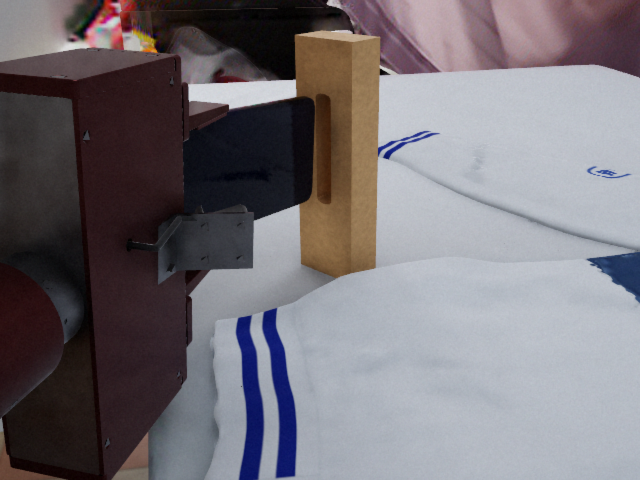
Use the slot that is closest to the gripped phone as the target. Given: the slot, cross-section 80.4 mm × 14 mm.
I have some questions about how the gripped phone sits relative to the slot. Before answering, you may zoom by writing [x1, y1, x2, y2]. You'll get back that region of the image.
[160, 20, 400, 260]
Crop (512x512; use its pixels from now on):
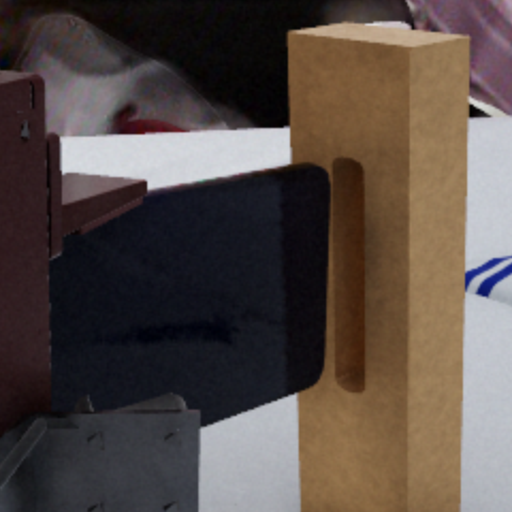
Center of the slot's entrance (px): [349, 278]
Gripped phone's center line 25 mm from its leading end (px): [274, 286]
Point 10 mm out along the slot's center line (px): [328, 285]
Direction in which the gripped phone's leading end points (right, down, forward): [0.59, -0.26, 0.77]
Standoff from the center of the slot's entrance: 10.4 mm
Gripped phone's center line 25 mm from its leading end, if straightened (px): [267, 291]
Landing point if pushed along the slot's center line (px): [343, 266]
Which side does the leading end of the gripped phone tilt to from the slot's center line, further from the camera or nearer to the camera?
Further
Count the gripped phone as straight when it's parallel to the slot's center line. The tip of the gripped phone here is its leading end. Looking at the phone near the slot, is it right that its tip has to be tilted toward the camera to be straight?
Yes
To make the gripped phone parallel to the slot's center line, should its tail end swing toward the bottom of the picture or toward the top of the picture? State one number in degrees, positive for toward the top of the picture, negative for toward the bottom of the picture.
-1
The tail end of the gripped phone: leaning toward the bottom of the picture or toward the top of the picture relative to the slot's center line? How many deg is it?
1° up
